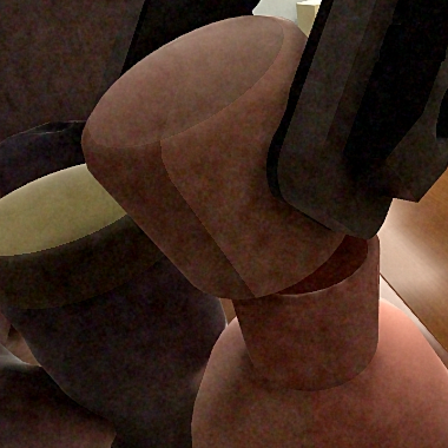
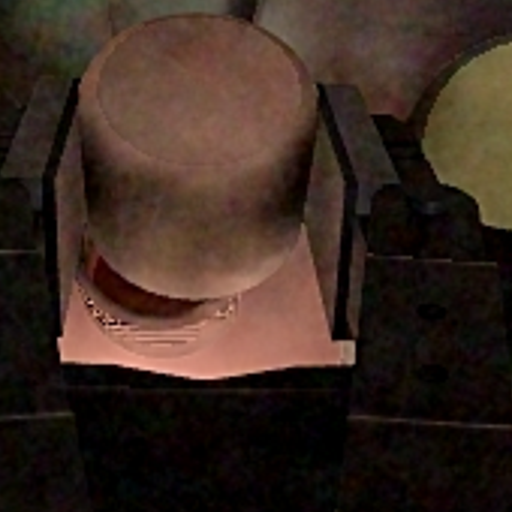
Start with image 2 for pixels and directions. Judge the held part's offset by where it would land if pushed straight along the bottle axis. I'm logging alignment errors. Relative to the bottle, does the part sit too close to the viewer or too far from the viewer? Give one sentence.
It sits too far from the viewer.
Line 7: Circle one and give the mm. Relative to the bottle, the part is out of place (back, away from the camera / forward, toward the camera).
Back, away from the camera, 3 mm
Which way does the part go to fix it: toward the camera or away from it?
Toward the camera, 3 mm.
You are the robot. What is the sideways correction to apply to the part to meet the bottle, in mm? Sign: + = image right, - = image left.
-6 mm
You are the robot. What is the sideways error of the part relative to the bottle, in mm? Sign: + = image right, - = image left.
+6 mm
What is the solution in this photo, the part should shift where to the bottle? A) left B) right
A
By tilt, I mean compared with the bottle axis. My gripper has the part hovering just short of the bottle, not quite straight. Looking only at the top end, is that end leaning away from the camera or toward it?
Away from the camera.
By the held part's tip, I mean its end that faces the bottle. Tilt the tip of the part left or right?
Right
